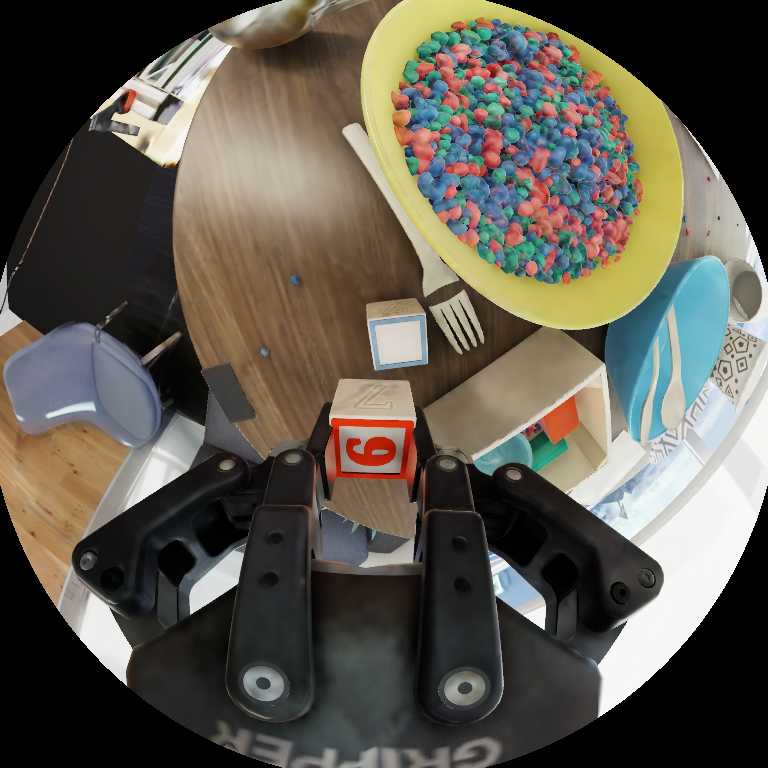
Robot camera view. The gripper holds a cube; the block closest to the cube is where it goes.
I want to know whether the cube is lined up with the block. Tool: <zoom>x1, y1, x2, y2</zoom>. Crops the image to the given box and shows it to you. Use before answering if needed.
<zoom>270, 270, 490, 490</zoom>
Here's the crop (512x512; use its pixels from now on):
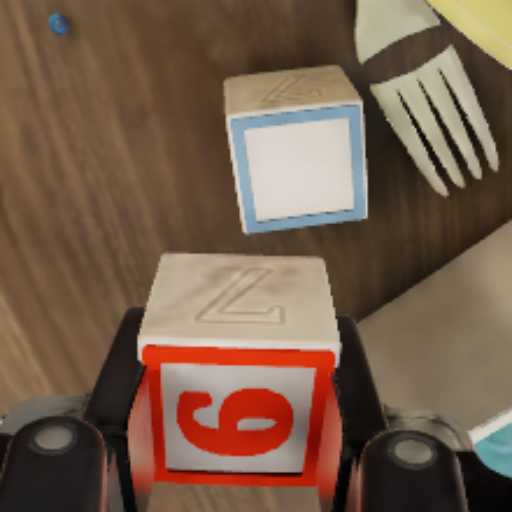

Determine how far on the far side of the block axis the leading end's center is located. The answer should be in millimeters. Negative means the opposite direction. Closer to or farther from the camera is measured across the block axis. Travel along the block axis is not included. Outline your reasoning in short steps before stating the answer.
Leading end at (240, 322), block at (301, 171)
Gap along the axis ≈ 29.6 mm
Pushed straight on, it lands at (234, 244)
Its miss has a component of 60.4 px away from the camera
Scale that way ≈ 3.86 px/mm
Offset = 60.4 / 3.86 = 15.6 mm
So: 15.6

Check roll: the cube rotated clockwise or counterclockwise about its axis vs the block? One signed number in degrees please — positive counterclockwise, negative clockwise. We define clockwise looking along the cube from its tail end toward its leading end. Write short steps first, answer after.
Across its leading end, its midline runs from (163, 319) to (317, 324)
Matched to the block, that would run from (164, 329) to (317, 313)
So it's rolled about 9° clockwise
So: -9

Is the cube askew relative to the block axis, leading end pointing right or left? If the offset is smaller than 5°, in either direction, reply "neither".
neither

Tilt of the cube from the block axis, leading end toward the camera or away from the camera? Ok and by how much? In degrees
6° away

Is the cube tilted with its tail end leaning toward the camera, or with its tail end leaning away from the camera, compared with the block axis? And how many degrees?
6° toward
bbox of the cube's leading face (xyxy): [160, 250, 323, 384]
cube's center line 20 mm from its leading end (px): (238, 384)
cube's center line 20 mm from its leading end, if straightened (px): (245, 393)
